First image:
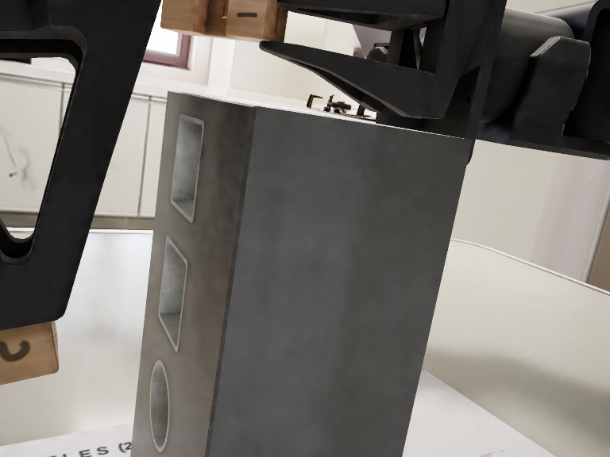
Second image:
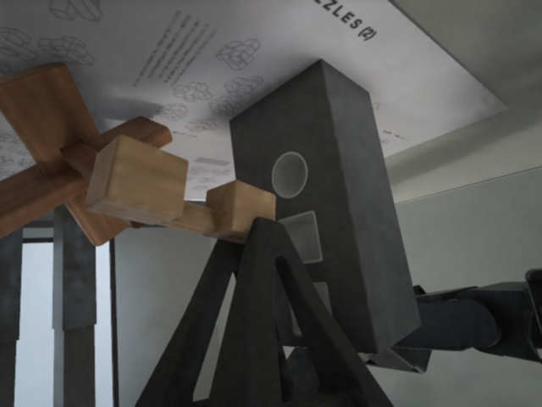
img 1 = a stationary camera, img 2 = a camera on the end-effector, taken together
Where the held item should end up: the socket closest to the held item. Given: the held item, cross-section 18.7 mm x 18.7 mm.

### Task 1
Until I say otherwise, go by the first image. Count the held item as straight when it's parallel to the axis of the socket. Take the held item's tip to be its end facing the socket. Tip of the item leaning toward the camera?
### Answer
Yes
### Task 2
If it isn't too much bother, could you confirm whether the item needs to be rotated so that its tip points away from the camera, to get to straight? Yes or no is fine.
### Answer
Yes
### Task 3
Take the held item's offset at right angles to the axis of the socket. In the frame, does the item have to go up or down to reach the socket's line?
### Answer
It has to go up in the frame.
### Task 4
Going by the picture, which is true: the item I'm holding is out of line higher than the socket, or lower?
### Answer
lower
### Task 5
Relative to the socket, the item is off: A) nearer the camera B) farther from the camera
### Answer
B
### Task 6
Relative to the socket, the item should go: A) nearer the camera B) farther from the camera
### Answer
A
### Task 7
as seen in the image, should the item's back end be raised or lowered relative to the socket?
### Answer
it should be raised.
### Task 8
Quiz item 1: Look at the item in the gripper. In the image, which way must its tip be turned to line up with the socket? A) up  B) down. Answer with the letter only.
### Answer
B
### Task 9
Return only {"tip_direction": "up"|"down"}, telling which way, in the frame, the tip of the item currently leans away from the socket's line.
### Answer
{"tip_direction": "up"}
